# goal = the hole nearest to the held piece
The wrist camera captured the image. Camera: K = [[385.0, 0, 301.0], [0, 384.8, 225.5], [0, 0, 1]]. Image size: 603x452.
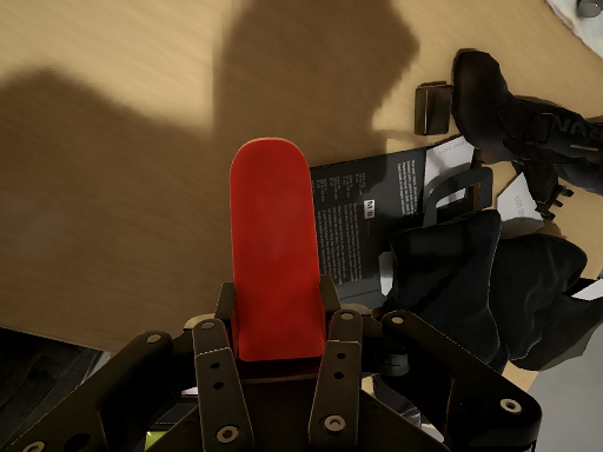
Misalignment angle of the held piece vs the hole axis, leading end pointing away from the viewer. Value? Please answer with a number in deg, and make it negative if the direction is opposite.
0
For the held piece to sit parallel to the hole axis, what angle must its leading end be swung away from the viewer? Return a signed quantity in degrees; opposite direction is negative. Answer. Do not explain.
0
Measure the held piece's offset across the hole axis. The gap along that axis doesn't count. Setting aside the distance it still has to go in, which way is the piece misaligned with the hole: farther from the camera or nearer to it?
Farther
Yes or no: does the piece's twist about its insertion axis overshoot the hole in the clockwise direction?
Yes
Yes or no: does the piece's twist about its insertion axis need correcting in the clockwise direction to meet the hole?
No
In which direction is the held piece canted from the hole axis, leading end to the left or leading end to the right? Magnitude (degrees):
0 deg
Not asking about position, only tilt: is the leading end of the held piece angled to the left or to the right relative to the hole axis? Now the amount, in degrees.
0 deg
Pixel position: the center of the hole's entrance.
[282, 360]
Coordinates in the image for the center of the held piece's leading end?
[281, 348]
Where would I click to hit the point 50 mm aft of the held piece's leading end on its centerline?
[276, 259]
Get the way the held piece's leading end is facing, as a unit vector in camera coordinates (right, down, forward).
[0.04, 0.95, 0.32]
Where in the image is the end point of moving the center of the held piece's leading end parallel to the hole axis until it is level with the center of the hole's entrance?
[282, 356]
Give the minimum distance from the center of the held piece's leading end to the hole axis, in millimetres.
3.1 mm
